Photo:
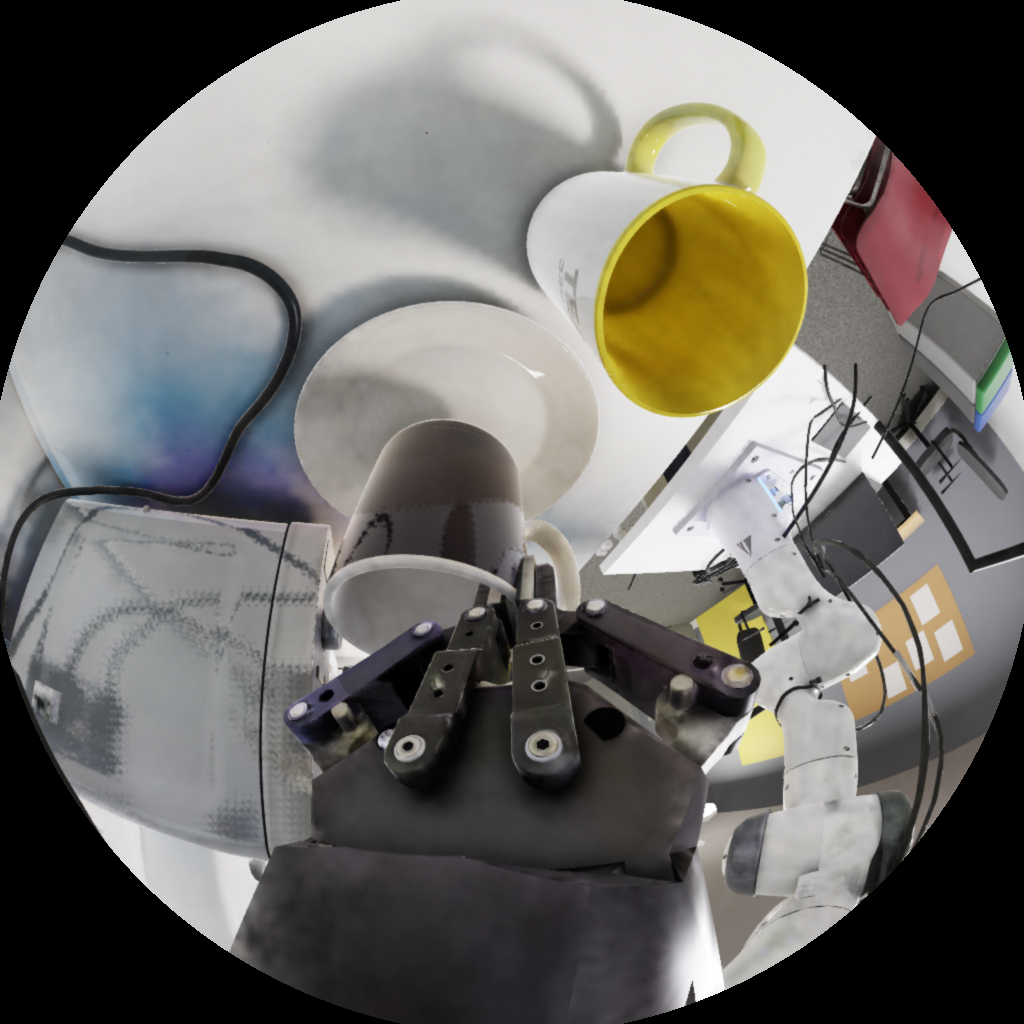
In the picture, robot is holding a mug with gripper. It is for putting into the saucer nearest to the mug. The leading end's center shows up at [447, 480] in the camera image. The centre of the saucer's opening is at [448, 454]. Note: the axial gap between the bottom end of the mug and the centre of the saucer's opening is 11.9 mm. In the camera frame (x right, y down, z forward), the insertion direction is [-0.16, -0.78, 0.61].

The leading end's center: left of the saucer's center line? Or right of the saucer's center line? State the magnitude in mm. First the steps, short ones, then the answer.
Leading end at [447, 480], saucer at [448, 454]
Gap along the axis ≈ 11.9 mm
Pushed straight in, it lands at [446, 466]
Its miss has a component of 2.5 px left
Scale that way ≈ 1.62 px/mm
Offset = 2.5 / 1.62 = 1.5 mm
So: left, 1.5 mm
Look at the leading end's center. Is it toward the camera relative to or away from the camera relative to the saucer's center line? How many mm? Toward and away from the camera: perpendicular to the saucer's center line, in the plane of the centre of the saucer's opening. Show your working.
Leading end at [447, 480], saucer at [448, 454]
Gap along the axis ≈ 11.9 mm
Pushed straight in, it lands at [446, 466]
Its miss has a component of 12.4 px away from the camera
Scale that way ≈ 1.18 px/mm
Offset = 12.4 / 1.18 = 10.5 mm
So: away, 10.5 mm
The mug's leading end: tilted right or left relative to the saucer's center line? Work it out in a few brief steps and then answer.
Leading end at [447, 480]
50 mm back along its center line: [437, 540]
If it were straight, that would be at [452, 550]
The difference has a component of 13.5 px left
At about 1.96 px/mm, that's 13.5 / 1.96 = 6.9 mm
Its tail end leans asin(6.9 / 50) = 8° that way, so its leading end points right
So: right
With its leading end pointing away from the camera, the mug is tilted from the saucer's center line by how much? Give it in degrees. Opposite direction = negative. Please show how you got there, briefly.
Leading end at [447, 480]
50 mm back along its center line: [437, 540]
If it were straight, that would be at [452, 550]
The difference has a component of 9.3 px toward the camera
At about 1.09 px/mm, that's 9.3 / 1.09 = 8.5 mm
Its tail end leans asin(8.5 / 50) = 10° that way, so its leading end points away from the camera
So: 10
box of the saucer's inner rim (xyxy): [297, 306, 596, 540]
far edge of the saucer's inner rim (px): [453, 540]
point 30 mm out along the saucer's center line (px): [450, 491]
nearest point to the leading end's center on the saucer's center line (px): [449, 468]
